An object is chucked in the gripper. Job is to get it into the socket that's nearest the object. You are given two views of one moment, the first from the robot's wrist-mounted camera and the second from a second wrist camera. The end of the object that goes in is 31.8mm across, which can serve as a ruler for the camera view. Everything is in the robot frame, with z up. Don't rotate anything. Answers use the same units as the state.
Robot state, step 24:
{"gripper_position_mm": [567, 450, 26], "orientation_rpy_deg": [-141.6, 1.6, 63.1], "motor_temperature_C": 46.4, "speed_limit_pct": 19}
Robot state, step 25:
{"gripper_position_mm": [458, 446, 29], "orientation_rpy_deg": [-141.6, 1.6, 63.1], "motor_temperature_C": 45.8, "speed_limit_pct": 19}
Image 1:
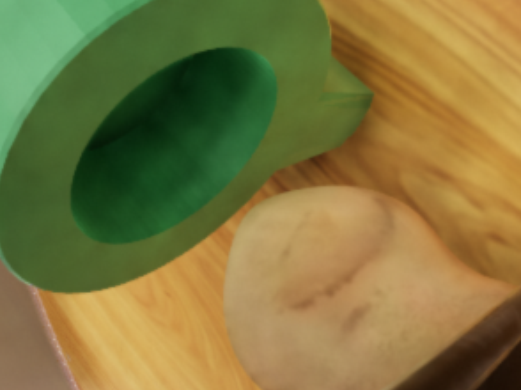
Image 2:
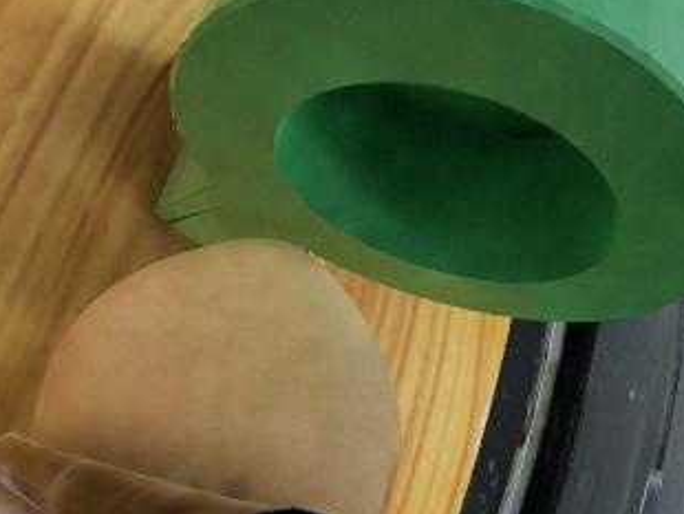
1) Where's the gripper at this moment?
[458, 446, 29]
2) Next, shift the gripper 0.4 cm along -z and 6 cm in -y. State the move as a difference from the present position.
[0, -60, -4]
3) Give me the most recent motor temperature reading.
45.8 C
